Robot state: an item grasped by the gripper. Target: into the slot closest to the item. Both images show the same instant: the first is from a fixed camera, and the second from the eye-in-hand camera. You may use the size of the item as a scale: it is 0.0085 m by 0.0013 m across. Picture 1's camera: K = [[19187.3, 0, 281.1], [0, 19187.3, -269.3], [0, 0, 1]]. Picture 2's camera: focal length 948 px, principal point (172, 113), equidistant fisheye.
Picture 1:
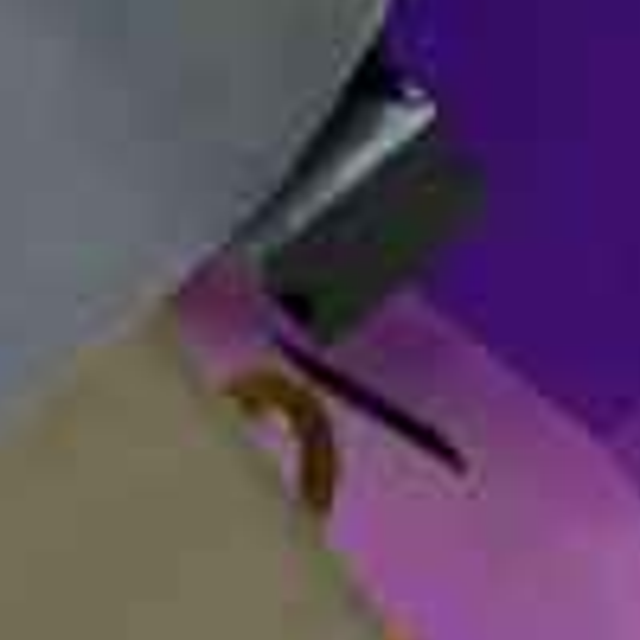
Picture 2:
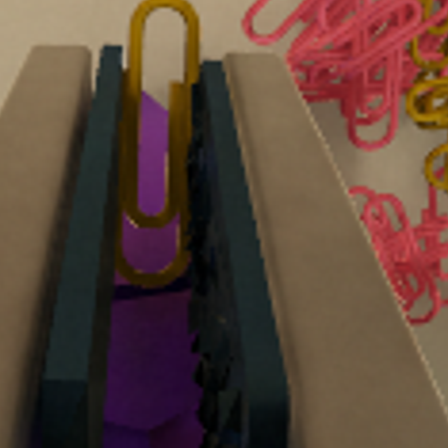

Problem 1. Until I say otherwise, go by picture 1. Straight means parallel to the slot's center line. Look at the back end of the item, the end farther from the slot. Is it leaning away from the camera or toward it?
Away
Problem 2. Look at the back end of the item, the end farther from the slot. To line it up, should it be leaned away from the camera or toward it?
Toward it
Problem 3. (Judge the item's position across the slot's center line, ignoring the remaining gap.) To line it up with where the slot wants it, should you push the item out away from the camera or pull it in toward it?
Push out
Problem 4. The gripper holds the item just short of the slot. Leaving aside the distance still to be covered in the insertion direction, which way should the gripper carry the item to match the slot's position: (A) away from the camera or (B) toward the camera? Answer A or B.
A
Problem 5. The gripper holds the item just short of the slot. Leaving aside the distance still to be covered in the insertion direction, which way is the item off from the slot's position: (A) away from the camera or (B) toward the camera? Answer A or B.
B
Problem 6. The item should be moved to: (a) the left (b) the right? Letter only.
b
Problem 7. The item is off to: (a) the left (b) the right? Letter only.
a
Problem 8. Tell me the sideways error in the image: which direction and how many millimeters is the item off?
Left, 2 mm
